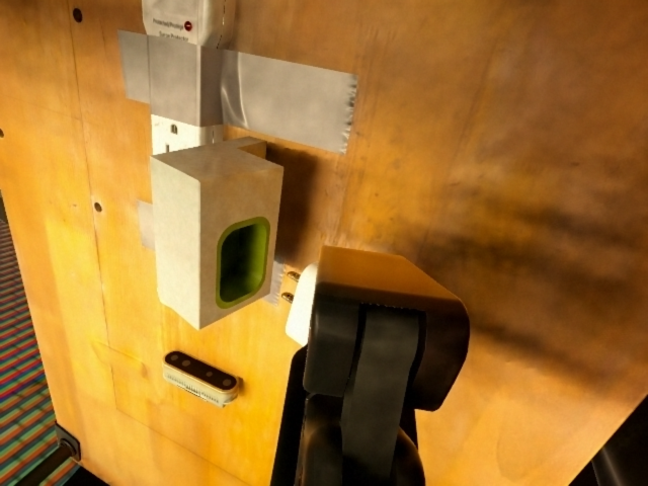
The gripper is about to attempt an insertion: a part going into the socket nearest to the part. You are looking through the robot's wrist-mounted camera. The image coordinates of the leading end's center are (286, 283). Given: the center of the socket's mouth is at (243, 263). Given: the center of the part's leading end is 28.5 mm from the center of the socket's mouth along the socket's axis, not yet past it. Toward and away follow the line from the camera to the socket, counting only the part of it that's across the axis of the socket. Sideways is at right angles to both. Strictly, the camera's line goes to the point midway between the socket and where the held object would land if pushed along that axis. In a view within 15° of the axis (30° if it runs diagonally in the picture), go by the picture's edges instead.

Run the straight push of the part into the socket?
Not yet. Turn the part 11° anticlockwise, as seen from its tail end. Move the part 3 mm toward the bottom of the picture and 4 mm toward the viewer. Then push it straight in.

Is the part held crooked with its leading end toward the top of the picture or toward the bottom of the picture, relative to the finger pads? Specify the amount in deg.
up, 3°

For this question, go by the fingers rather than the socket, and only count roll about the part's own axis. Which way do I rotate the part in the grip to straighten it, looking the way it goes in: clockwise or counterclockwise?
counterclockwise

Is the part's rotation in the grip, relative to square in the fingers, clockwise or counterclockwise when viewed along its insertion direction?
Clockwise

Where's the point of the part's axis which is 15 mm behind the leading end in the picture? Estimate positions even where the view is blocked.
(307, 296)

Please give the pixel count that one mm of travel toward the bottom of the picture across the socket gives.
1.8

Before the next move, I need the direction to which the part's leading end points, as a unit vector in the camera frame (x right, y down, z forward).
[-0.77, -0.39, 0.50]

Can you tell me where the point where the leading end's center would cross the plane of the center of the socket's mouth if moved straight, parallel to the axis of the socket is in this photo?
(250, 261)

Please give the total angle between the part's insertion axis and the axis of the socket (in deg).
0°
